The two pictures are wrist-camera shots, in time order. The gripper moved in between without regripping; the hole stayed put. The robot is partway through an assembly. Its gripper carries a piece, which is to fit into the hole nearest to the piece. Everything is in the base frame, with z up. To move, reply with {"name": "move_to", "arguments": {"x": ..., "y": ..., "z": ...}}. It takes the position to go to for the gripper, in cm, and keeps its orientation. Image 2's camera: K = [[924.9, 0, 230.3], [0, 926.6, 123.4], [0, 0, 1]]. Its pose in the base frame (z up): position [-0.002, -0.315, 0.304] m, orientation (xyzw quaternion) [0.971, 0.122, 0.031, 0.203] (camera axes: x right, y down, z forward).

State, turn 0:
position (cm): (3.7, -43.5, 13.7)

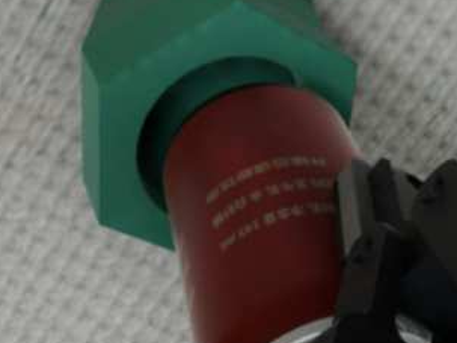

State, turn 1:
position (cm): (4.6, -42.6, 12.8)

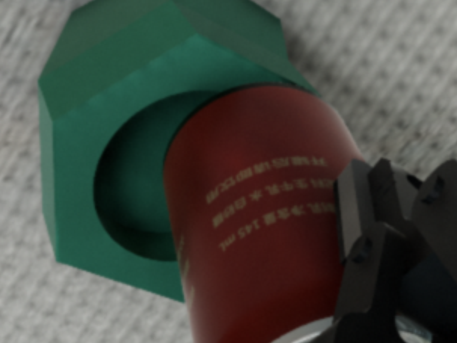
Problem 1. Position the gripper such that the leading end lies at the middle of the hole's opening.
{"name": "move_to", "arguments": {"x": 2.9, "y": -43.5, "z": 12.7}}
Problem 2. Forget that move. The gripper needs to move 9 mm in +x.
{"name": "move_to", "arguments": {"x": 5.5, "y": -42.6, "z": 12.8}}
